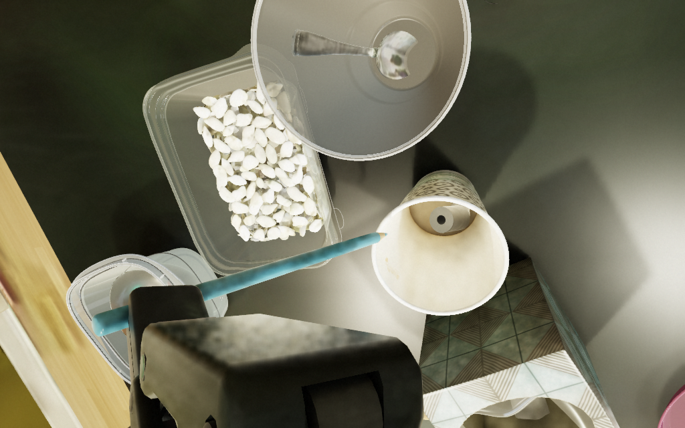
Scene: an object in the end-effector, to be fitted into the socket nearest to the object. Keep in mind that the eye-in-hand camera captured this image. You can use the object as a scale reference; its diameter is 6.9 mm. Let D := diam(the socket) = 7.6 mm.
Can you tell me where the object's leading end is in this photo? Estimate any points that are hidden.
(387, 233)
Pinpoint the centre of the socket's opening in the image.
(441, 219)
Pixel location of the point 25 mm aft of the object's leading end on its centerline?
(366, 240)
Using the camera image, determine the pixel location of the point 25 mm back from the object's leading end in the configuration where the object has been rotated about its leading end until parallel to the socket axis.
(363, 237)
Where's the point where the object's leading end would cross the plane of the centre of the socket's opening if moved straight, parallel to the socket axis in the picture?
(442, 225)
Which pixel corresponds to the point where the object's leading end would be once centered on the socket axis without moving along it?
(385, 226)
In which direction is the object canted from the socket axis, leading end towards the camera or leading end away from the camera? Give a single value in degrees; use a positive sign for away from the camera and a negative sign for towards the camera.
+4
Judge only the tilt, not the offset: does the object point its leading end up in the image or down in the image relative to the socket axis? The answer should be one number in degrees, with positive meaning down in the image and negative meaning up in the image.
-5
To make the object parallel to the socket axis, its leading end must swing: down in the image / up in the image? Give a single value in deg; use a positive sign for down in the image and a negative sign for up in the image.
+5
